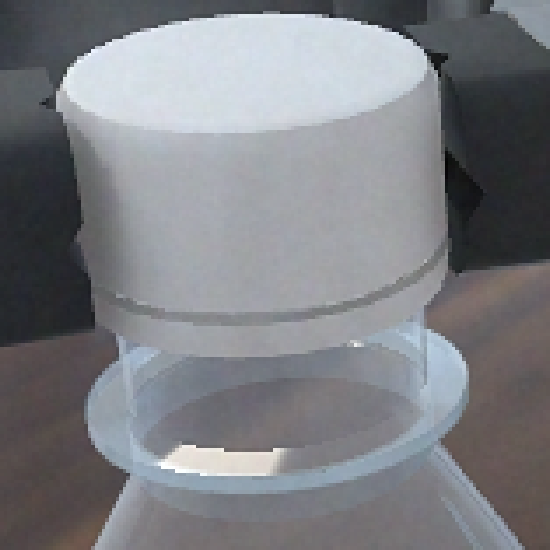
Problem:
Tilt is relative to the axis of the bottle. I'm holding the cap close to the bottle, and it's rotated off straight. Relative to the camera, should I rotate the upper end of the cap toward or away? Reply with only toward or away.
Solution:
away

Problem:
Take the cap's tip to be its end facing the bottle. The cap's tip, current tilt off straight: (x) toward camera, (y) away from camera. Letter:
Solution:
y
